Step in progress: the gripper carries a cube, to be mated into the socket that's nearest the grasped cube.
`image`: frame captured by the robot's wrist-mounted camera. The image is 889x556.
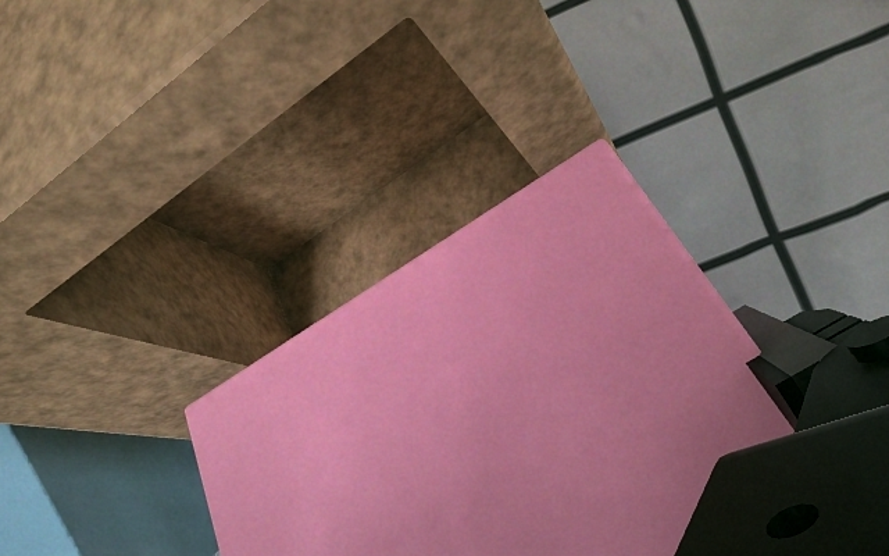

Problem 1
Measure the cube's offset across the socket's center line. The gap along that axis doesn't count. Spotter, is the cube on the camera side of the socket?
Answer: No
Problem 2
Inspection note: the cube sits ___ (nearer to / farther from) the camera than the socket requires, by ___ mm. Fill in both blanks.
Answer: Farther from, 10 mm
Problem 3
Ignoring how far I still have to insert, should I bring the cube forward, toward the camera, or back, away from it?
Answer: I should bring it forward.
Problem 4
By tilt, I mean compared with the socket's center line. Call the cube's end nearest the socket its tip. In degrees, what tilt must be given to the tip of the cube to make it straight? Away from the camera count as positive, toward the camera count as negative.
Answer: -3°
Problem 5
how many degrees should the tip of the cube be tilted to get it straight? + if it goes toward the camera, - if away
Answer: +3°
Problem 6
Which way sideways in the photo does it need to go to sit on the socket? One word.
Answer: left
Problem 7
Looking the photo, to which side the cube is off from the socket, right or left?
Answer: Right
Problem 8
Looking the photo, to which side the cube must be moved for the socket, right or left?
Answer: Left
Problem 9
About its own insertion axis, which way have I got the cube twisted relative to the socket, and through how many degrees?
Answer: Clockwise, through 4 degrees.
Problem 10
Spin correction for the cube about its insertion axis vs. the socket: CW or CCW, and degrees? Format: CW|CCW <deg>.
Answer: CCW 4
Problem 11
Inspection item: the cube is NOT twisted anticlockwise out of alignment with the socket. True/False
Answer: True
